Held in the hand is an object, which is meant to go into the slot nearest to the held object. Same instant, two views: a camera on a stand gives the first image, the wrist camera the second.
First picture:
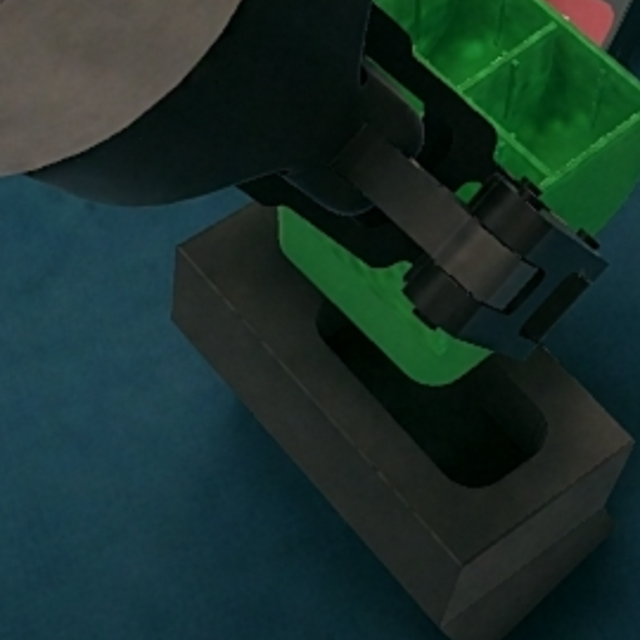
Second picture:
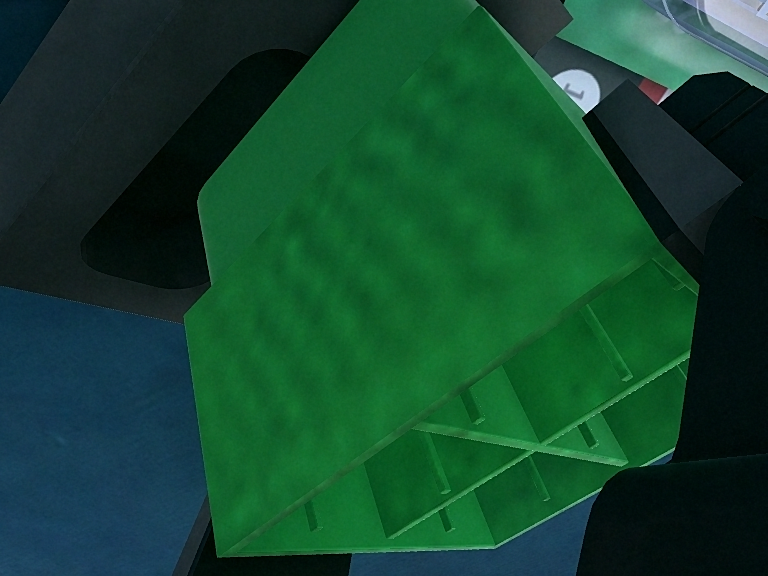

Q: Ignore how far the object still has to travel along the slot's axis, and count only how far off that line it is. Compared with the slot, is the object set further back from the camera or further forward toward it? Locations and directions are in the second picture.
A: Further forward
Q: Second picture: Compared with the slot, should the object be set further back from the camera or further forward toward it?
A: Further back
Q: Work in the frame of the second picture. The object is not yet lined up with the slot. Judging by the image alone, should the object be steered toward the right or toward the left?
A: Toward the left
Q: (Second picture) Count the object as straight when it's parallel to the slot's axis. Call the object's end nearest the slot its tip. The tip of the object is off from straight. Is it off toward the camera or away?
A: away
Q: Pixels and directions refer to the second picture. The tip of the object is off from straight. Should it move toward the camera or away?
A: toward
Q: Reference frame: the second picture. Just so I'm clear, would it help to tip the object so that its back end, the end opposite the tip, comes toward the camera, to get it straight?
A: No
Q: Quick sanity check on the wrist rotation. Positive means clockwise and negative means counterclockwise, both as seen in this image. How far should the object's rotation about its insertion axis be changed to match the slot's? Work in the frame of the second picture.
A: 2°
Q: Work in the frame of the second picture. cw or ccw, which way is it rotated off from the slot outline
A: ccw
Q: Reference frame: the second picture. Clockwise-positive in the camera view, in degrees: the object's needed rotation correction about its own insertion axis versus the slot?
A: 2°
